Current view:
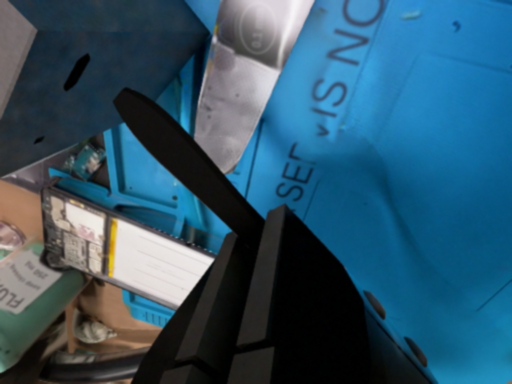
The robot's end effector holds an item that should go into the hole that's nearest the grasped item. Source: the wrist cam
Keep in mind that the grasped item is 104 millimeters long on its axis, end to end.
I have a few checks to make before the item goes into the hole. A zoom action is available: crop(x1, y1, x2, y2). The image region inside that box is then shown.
crop(10, 0, 300, 290)
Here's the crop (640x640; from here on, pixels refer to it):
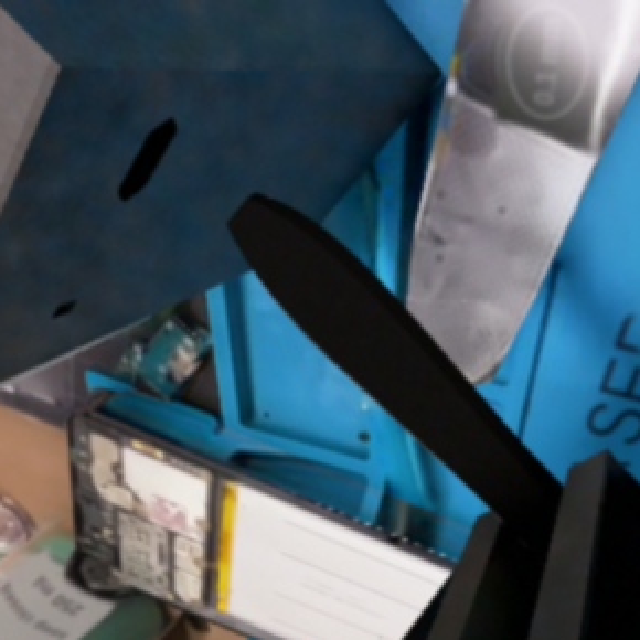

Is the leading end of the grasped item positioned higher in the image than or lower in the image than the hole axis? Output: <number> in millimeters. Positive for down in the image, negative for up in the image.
-3.5

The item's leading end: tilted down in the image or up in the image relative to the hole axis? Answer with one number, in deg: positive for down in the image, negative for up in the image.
0

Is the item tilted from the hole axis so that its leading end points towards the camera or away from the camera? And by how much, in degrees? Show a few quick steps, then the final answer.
If it were straight, the item would be seen about 73° from end-on
It's seen about 77° from end-on
Its back end leans 77 - 73 = 4° away from the camera, so its leading end points towards the camera
Answer: 4° towards

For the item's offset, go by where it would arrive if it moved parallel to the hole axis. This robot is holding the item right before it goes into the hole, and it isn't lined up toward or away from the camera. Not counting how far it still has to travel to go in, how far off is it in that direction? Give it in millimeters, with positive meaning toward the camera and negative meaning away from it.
+8.7 mm

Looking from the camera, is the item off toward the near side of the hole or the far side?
Near side
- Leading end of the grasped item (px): (243, 208)
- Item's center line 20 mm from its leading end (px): (387, 357)
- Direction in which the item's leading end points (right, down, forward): [-0.63, -0.70, -0.33]
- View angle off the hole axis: 67°

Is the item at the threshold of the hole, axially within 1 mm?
No
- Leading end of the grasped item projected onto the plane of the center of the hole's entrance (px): (141, 106)
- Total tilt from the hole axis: 4°
